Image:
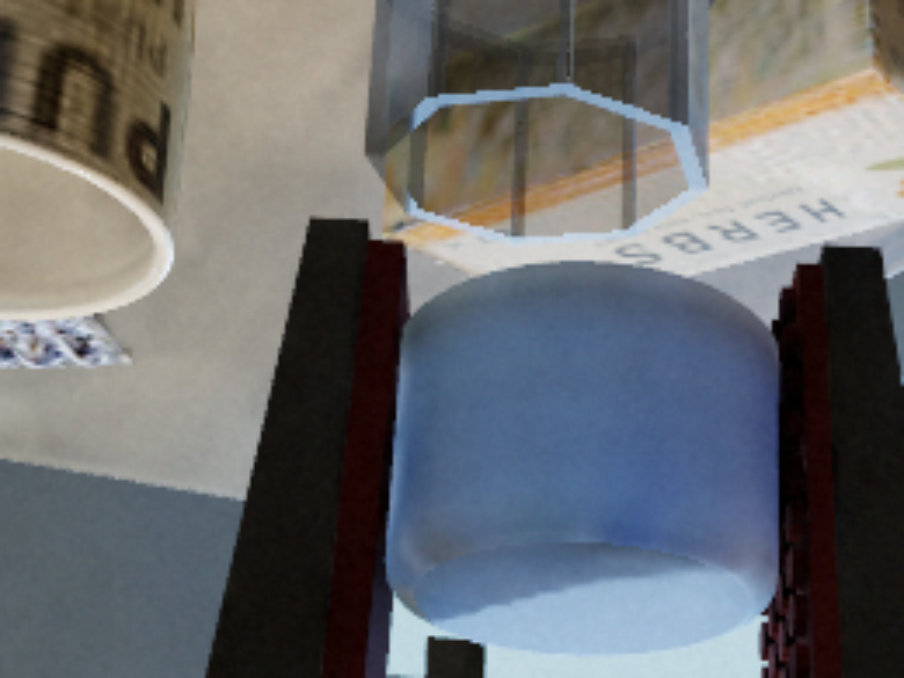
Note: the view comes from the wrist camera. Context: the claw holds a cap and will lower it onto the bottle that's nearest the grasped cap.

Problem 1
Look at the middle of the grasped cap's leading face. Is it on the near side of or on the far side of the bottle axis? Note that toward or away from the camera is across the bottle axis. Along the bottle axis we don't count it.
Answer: far side
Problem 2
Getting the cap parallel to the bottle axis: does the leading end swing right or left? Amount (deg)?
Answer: 0 deg
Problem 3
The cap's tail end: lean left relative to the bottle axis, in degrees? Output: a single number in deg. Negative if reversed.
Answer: 0
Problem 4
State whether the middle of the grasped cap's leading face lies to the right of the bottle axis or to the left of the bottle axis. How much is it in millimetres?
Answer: 4.5 mm right
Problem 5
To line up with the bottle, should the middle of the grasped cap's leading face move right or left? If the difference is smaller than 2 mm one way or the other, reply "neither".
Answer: left
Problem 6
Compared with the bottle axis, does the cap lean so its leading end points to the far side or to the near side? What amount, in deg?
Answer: 5 deg to the far side
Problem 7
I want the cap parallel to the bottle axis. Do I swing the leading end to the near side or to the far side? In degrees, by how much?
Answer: 5 deg to the near side
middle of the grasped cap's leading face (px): (588, 350)
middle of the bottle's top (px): (538, 172)
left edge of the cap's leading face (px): (399, 342)
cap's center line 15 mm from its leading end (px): (583, 514)
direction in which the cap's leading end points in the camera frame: [0.03, -0.89, 0.45]
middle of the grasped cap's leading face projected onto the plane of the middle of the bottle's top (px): (590, 268)
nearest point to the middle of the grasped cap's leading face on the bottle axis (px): (535, 261)
